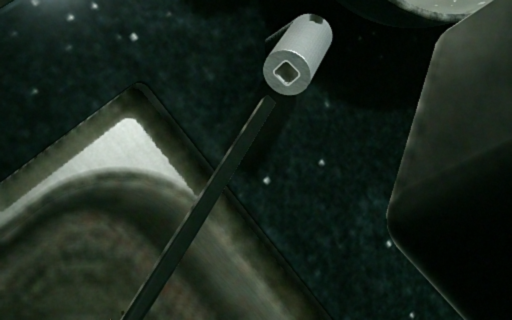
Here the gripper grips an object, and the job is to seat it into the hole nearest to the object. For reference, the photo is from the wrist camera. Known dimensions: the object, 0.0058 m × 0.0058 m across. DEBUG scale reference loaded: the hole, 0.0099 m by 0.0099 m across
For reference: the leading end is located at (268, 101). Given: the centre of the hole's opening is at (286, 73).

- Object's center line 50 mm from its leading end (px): (231, 160)
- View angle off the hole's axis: 30°
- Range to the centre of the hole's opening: 29.6 cm
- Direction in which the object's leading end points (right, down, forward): [0.30, -0.54, 0.79]
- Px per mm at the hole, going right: 1.9
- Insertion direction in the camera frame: [0.31, -0.55, 0.78]
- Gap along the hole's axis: 36.3 mm
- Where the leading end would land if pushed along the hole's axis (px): (290, 67)
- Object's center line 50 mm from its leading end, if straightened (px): (230, 161)
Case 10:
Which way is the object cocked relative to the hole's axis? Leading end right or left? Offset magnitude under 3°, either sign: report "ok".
ok
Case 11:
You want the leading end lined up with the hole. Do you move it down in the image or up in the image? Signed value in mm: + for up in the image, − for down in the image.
-3.3
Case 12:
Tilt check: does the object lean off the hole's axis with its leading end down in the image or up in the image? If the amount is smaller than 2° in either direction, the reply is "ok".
ok
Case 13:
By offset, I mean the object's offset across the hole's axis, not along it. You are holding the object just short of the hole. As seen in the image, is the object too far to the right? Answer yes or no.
Yes
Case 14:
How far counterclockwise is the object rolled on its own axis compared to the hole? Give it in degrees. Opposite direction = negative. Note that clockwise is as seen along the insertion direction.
-1
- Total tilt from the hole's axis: 1°
